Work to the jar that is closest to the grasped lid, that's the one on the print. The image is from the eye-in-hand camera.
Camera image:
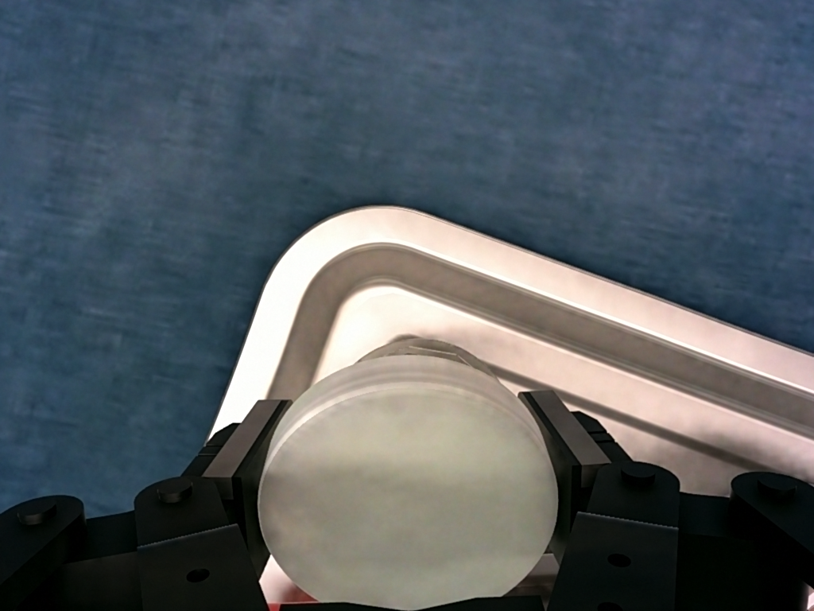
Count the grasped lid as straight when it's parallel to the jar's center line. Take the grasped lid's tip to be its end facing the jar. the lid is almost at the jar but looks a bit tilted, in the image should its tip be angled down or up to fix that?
its tip should be angled down.
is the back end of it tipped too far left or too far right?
right
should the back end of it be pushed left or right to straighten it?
left
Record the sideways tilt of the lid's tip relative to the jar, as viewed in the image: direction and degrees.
Left, 4°
